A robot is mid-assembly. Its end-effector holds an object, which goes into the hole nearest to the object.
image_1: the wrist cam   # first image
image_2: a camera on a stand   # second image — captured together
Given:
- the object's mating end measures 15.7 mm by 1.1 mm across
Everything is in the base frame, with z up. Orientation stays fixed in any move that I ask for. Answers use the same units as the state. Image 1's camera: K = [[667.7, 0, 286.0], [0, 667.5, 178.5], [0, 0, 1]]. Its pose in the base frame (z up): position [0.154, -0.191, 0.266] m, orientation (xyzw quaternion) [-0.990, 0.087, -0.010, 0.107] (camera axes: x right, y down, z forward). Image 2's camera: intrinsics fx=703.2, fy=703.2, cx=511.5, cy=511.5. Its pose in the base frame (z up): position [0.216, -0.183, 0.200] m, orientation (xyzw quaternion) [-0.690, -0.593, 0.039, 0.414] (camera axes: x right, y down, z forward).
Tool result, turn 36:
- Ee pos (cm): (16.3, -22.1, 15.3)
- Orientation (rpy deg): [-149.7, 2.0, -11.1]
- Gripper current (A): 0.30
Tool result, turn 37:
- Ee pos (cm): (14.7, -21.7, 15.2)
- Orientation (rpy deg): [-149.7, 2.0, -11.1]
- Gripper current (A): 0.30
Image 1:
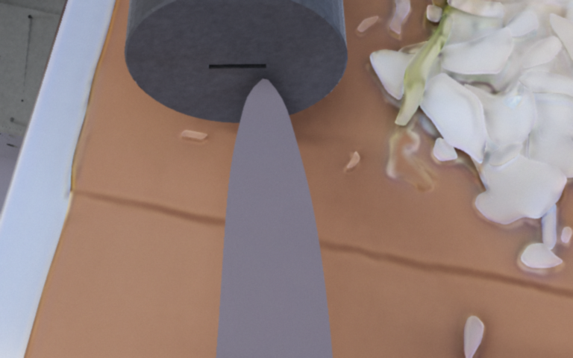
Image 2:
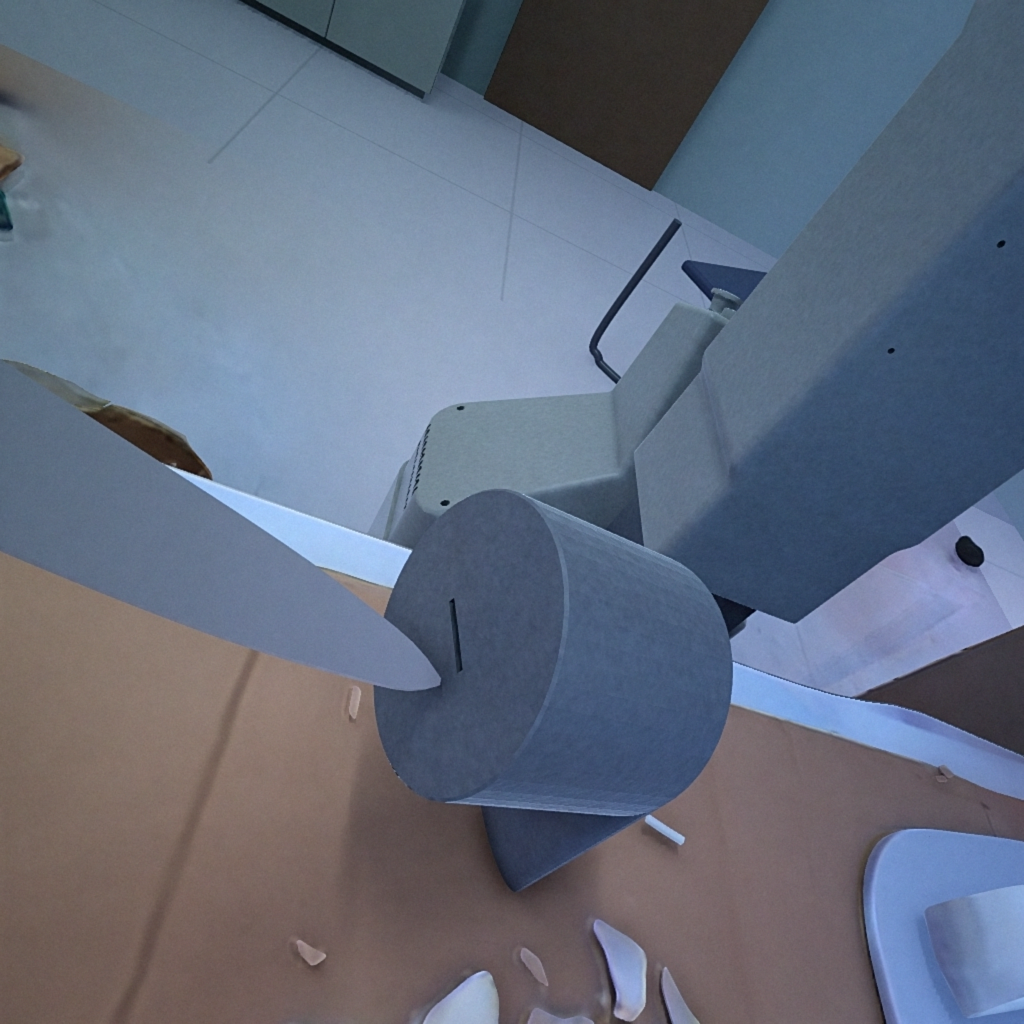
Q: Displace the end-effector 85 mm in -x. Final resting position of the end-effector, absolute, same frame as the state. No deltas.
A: (6.2, -21.7, 15.2)

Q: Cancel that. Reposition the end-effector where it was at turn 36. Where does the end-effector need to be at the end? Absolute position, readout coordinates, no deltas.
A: (16.3, -22.1, 15.3)
